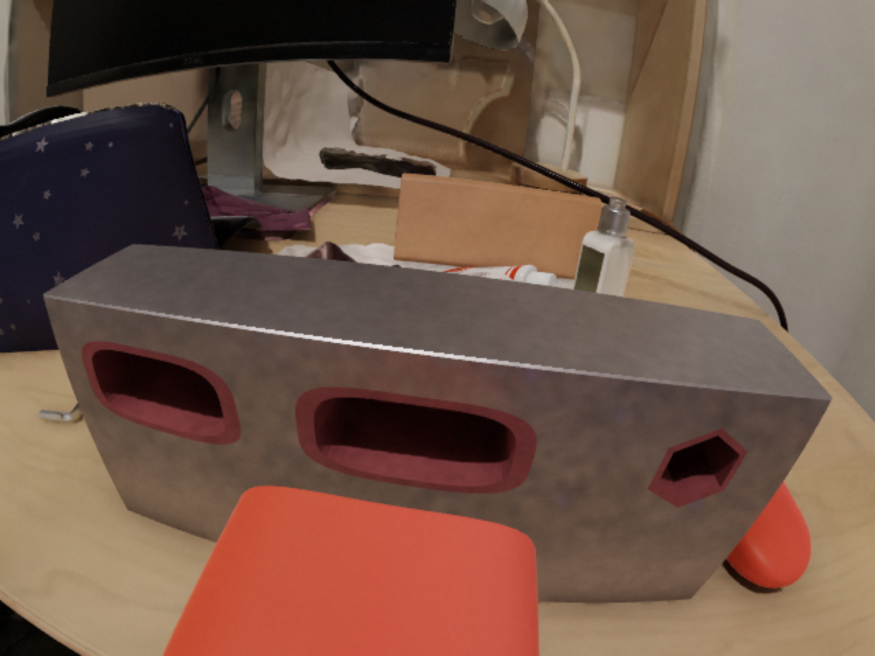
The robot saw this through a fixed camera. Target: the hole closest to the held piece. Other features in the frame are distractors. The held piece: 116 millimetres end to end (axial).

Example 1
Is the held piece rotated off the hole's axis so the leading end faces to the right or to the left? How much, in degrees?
0°

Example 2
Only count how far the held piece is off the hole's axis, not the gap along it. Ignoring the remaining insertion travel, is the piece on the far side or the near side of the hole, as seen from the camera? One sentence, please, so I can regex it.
It is on the near side.

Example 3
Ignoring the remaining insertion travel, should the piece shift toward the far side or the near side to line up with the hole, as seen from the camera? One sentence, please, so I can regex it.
It should shift toward the far side.

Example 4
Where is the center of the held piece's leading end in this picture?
(382, 546)

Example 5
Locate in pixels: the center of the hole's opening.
(412, 445)

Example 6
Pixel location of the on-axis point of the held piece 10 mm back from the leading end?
(367, 611)

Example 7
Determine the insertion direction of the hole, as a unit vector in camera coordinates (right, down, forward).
[0.11, -0.46, 0.88]

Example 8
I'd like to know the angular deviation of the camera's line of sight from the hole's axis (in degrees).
43

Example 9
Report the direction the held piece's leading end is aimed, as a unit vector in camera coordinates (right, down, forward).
[0.10, -0.47, 0.87]
